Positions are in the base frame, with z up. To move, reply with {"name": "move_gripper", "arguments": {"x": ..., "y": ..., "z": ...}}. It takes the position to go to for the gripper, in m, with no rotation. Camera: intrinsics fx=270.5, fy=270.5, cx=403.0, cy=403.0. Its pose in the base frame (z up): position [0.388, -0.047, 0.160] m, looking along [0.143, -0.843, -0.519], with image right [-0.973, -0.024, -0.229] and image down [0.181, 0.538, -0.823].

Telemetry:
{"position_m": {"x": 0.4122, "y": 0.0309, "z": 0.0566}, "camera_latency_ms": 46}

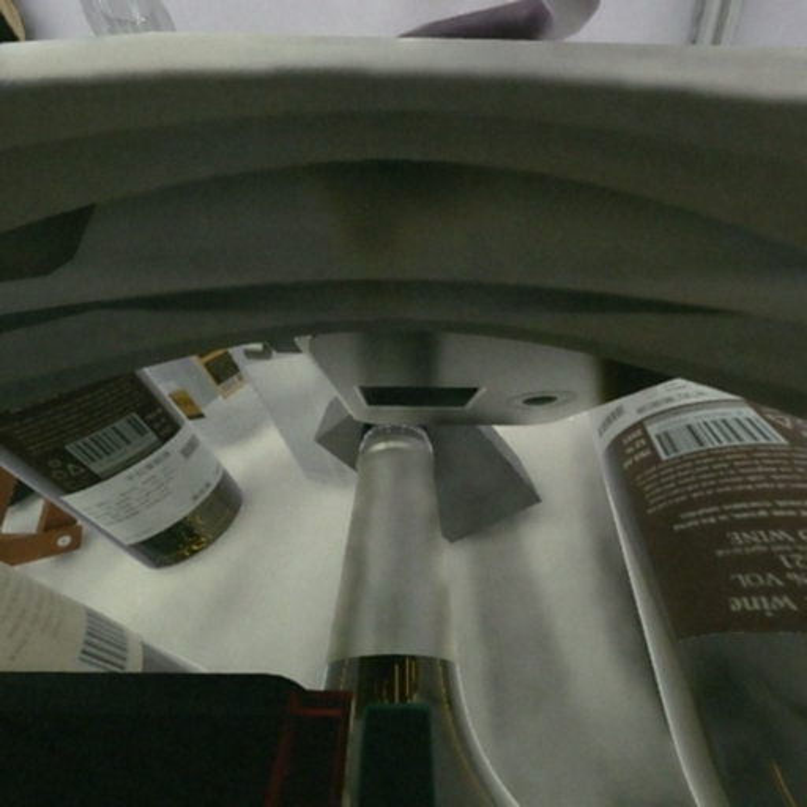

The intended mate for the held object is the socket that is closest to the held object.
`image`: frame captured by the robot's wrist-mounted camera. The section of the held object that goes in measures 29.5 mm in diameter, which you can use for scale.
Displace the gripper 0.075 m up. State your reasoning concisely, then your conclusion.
Now at {"x": 0.4122, "y": 0.0309, "z": 0.0566}
Move by {"x": 0.0000, "y": 0.0000, "z": 0.0750}
x: 0.4122 + 0.0000 = 0.4122
y: 0.0309 + 0.0000 = 0.0309
z: 0.0566 + 0.0750 = 0.1316
Final answer: {"name": "move_gripper", "arguments": {"x": 0.4122, "y": 0.0309, "z": 0.1316}}
